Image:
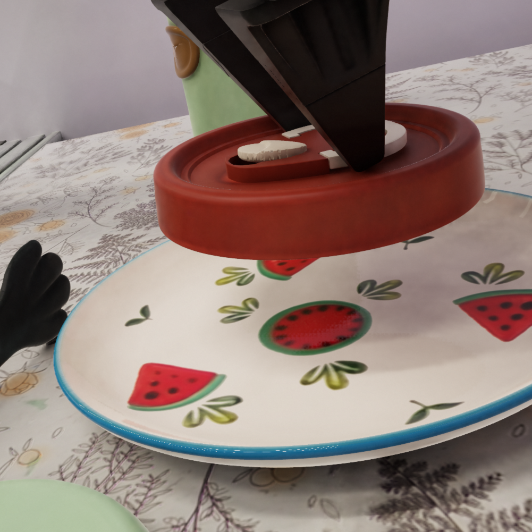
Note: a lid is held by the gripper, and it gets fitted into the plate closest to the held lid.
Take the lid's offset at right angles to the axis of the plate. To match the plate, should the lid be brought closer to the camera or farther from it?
Closer

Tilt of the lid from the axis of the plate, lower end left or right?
Left

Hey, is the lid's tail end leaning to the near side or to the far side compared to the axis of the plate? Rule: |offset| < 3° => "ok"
ok

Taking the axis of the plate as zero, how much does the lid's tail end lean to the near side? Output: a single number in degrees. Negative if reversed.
1

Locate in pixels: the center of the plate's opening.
(318, 280)

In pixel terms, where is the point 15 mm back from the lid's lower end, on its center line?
(310, 155)

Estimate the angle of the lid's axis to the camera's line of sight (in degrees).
71°

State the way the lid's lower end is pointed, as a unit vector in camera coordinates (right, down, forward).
[0.16, 0.90, 0.40]

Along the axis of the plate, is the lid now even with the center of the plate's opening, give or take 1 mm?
No

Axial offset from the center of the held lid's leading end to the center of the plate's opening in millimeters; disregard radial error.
30.6 mm

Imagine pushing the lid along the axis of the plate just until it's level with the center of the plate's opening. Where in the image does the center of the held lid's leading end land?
(328, 269)

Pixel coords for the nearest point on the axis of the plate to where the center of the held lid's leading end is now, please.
(304, 204)

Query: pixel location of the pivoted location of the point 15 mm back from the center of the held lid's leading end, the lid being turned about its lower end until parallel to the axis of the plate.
(308, 156)

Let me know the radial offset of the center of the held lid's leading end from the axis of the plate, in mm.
9.5 mm
